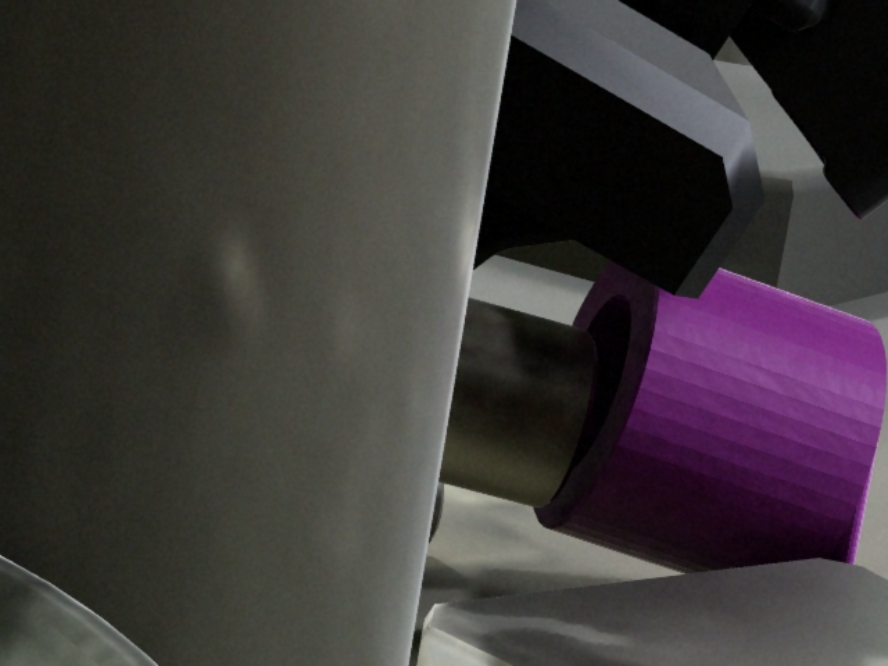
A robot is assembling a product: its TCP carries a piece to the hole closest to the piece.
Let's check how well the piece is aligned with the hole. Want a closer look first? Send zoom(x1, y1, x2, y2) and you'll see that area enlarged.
zoom(330, 200, 730, 600)
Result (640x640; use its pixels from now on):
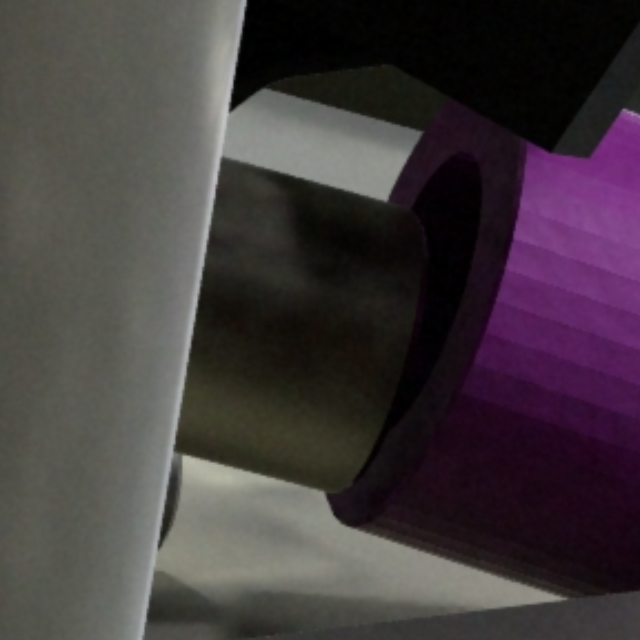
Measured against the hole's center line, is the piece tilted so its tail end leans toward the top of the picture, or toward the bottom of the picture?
down
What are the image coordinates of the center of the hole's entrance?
[417, 293]
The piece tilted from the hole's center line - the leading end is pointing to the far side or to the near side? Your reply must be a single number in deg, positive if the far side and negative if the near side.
-1.4
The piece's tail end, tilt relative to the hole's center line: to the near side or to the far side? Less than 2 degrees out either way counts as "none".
none
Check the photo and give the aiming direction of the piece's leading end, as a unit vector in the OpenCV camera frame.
[0.94, 0.26, 0.21]
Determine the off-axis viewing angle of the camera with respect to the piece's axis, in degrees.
75.6 degrees
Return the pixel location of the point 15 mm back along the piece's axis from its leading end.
[254, 319]
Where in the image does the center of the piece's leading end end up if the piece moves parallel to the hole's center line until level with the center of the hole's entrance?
[396, 358]
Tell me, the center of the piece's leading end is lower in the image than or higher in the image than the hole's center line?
lower
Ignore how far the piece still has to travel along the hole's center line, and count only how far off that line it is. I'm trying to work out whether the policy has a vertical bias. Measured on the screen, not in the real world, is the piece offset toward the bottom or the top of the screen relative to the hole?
Bottom
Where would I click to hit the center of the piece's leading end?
[378, 352]
